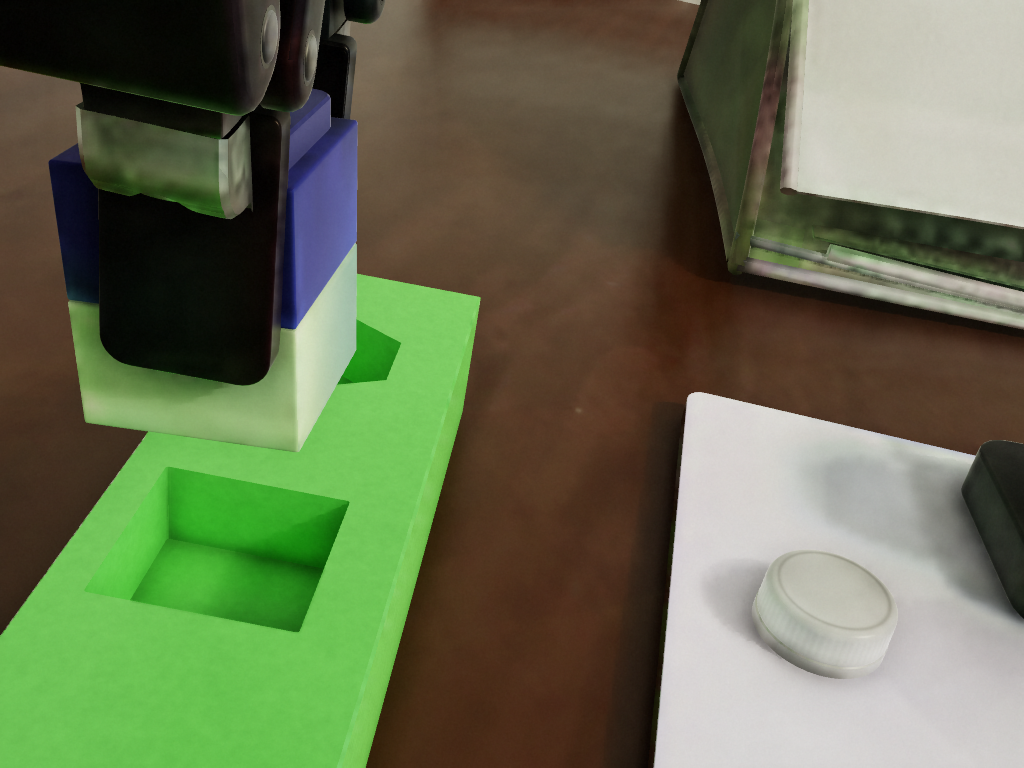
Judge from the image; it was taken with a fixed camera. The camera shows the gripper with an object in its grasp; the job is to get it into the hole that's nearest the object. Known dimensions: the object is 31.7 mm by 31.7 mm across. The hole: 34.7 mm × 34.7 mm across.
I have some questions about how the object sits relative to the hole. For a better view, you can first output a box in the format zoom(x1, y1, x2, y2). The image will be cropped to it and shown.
zoom(0, 180, 480, 660)
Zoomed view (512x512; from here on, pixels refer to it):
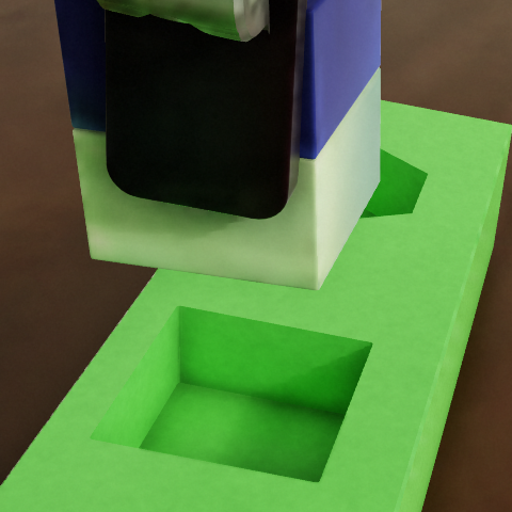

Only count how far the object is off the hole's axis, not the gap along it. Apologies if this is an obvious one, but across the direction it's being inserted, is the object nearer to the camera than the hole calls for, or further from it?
nearer

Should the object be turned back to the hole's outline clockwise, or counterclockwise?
counterclockwise

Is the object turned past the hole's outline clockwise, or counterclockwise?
clockwise

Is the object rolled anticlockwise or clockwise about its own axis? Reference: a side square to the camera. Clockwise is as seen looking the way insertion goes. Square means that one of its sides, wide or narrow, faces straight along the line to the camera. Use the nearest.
clockwise

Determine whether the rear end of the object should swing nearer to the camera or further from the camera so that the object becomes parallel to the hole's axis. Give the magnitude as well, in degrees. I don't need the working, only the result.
nearer, 2°

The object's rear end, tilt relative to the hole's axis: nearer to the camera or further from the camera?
further

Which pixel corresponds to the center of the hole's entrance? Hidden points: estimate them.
(242, 386)

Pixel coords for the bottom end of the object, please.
(245, 218)

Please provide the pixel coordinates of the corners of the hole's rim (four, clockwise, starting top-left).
(177, 305), (373, 342), (318, 483), (88, 438)

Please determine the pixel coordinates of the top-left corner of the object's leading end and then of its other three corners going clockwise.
(184, 156), (380, 182), (319, 292), (89, 260)

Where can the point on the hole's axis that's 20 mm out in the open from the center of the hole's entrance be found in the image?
(245, 285)

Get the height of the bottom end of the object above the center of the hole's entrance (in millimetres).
32.5 mm

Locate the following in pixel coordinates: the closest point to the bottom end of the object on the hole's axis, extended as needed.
(247, 215)

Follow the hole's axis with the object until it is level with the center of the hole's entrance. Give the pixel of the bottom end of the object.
(241, 389)
